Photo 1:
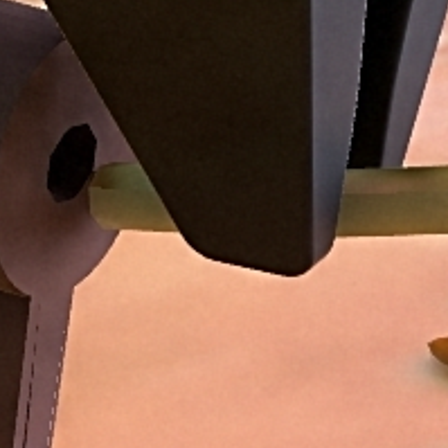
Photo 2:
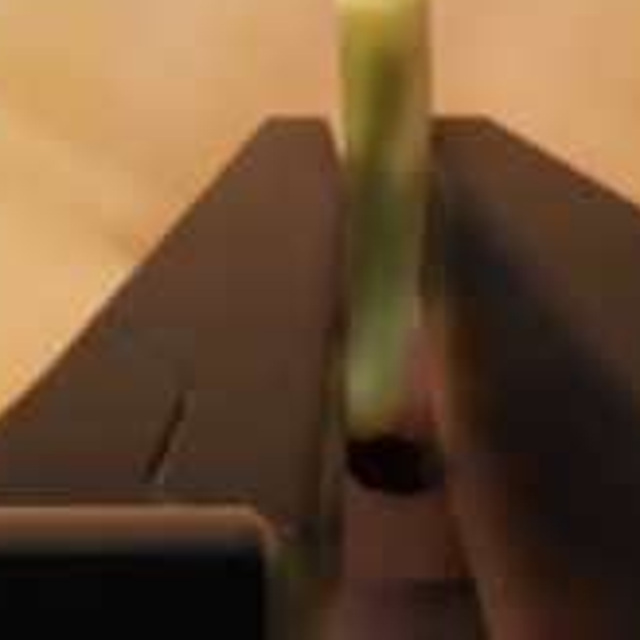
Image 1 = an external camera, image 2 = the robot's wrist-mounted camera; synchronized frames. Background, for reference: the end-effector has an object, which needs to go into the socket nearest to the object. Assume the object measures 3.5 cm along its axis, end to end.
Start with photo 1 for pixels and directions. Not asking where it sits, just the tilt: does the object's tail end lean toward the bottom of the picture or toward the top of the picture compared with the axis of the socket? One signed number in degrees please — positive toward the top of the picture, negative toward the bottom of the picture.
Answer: +13

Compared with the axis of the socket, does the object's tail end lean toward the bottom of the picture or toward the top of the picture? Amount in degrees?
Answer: Up, 13°

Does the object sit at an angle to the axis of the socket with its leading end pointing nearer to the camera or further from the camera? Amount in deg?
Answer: Further, 4°

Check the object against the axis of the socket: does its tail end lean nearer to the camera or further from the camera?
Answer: Nearer

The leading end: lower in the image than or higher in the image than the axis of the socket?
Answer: Lower

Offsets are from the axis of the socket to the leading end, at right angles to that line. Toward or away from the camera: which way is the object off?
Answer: Away from the camera

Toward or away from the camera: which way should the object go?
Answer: Toward the camera

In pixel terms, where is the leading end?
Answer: [106, 195]

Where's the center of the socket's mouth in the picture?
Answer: [71, 163]

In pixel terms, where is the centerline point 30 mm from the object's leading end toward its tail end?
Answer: [435, 198]

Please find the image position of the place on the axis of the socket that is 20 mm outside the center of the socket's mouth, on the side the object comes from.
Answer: [286, 224]

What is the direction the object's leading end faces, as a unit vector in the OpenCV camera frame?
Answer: [-0.82, -0.02, 0.58]

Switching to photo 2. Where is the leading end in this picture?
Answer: [358, 410]

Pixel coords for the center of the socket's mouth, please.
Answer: [395, 465]

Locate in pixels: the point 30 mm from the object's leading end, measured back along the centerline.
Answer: [380, 36]

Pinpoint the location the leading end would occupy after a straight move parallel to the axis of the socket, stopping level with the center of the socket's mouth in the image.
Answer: [355, 432]

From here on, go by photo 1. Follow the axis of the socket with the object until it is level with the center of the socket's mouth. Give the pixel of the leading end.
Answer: [88, 190]

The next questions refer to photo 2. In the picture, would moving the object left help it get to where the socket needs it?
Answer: No

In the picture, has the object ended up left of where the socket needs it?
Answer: Yes
